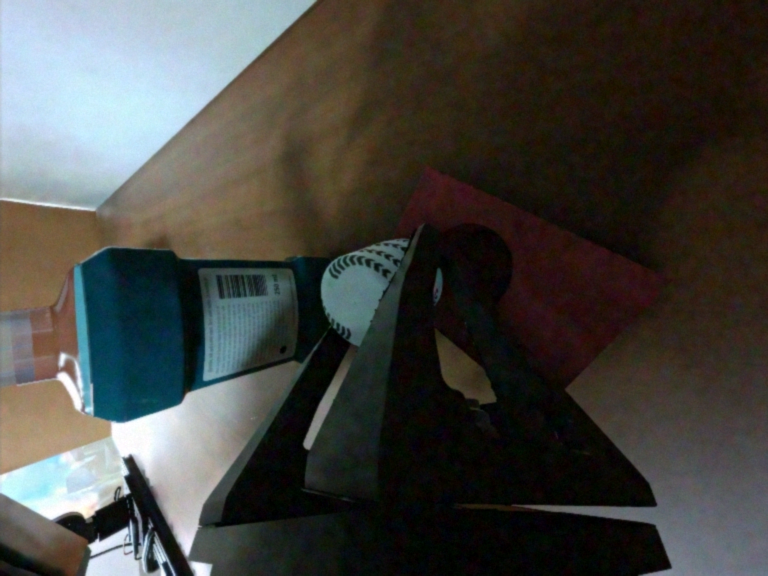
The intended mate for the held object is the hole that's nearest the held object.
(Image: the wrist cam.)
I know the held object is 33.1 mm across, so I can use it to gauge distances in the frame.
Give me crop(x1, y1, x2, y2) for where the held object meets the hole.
crop(300, 140, 560, 400)
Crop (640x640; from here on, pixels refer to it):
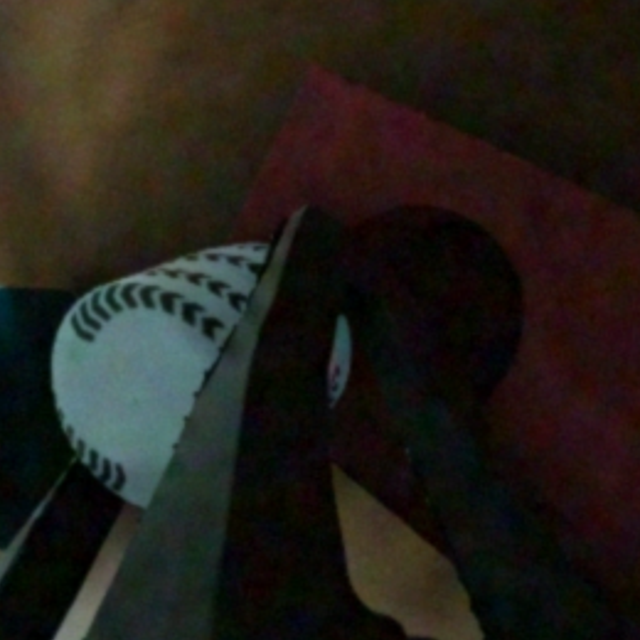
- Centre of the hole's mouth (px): [405, 316]
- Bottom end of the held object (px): [260, 339]
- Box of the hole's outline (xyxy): [308, 205, 523, 425]
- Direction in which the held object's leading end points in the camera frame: [0.54, -0.27, 0.80]
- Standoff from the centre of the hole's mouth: 7 mm
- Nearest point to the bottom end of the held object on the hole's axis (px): [386, 316]
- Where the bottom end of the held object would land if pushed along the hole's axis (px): [282, 338]
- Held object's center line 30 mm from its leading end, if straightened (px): [134, 345]

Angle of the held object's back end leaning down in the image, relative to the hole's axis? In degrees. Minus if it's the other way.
13

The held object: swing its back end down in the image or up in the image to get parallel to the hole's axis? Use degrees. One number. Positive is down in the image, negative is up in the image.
-13

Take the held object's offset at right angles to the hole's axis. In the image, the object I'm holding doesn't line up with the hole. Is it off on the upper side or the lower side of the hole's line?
lower

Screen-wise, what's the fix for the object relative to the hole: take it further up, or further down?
Take it further up on the screen.

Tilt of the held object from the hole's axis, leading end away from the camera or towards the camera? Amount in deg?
Away, 4°

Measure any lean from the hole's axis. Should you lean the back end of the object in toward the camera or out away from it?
away

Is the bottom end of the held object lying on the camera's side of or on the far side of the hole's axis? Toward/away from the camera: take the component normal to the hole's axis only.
Far side

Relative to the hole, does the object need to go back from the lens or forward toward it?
Forward toward the lens, 22 mm.
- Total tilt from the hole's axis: 13°
